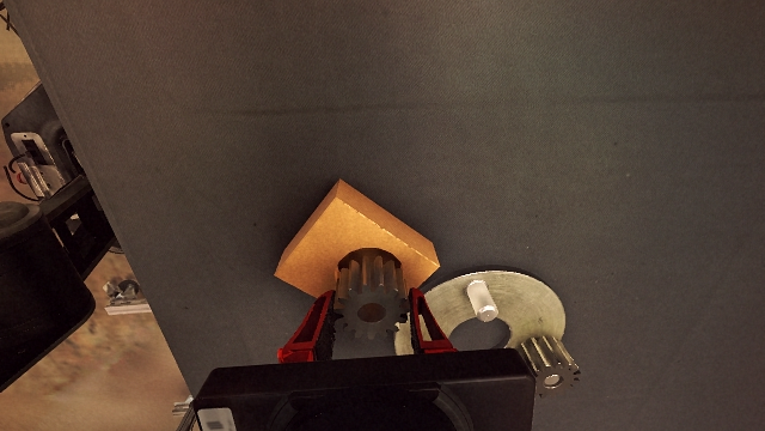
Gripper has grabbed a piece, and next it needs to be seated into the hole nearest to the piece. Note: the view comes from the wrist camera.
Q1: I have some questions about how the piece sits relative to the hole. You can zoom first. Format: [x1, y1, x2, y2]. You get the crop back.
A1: [310, 220, 450, 360]
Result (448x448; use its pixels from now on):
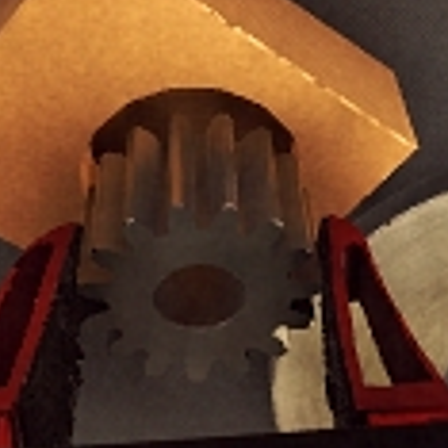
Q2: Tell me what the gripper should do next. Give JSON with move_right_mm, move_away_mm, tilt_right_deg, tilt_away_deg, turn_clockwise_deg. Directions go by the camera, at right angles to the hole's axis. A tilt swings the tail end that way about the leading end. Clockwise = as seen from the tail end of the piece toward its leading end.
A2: {"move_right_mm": -0.9, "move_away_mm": -3.1, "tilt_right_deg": -1, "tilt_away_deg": -1, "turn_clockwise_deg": 0}
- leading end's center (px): (197,199)
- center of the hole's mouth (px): (192,179)
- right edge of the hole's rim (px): (303,177)
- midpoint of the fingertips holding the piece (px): (200,224)
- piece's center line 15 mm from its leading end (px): (199,255)
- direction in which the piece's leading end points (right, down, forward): [-0.05, -0.49, 0.87]
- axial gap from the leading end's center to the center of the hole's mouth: 2.1 mm
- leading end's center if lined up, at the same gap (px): (192,186)
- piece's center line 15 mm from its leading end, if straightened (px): (198,253)
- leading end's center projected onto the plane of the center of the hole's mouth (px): (197,192)
